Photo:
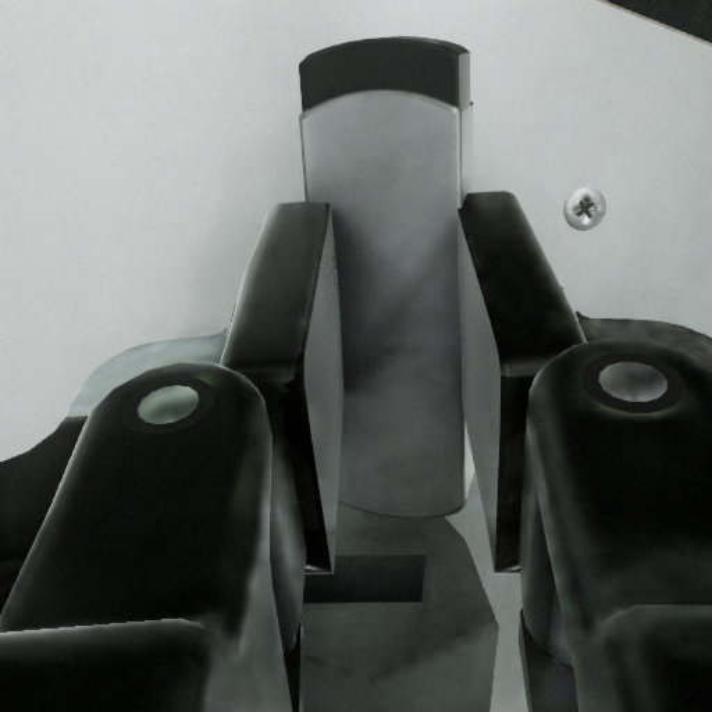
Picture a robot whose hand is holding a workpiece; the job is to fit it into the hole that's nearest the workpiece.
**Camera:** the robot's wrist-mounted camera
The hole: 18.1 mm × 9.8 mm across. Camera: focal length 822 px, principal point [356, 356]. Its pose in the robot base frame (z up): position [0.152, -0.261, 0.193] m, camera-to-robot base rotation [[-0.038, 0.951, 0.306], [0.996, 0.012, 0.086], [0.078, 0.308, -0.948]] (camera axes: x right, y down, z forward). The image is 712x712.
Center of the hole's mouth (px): [355, 577]
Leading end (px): [403, 500]
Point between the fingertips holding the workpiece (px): [394, 276]
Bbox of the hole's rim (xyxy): [277, 554, 439, 603]
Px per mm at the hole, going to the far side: 4.8
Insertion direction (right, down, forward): [-0.04, 0.95, 0.31]
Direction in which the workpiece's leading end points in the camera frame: [0.06, 0.93, 0.36]
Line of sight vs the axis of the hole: 57.1°
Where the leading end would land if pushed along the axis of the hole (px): [401, 532]
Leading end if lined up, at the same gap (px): [357, 543]
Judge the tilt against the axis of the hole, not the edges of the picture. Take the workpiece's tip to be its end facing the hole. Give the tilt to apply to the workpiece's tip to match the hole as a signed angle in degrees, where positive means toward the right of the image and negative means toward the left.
-5.3°
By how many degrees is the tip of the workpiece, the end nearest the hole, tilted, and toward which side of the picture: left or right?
5.3° to the right
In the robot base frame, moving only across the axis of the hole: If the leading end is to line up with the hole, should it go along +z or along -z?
+z
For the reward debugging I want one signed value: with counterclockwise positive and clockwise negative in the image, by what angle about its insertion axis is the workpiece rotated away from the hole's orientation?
-19.9°
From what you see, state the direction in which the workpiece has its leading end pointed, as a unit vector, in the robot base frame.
[0.99, 0.10, -0.05]
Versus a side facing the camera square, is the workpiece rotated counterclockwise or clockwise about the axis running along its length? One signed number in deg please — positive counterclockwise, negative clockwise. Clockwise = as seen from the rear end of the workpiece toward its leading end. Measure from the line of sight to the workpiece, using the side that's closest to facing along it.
-13.8
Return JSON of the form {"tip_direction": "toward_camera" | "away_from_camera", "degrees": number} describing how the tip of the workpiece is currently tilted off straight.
{"tip_direction": "away_from_camera", "degrees": 3.9}
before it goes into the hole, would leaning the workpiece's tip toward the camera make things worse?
no
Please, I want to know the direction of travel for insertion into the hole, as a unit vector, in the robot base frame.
[1.00, 0.00, 0.00]
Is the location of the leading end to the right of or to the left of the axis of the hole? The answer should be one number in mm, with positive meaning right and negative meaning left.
5
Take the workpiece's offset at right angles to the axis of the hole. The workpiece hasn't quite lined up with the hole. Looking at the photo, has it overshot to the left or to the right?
It has overshot to the right.
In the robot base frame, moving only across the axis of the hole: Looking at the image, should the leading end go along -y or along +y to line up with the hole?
-y
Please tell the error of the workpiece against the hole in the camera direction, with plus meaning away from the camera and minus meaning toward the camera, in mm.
+11 mm
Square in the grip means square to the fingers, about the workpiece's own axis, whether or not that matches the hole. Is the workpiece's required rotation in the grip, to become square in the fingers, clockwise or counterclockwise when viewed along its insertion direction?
Counterclockwise
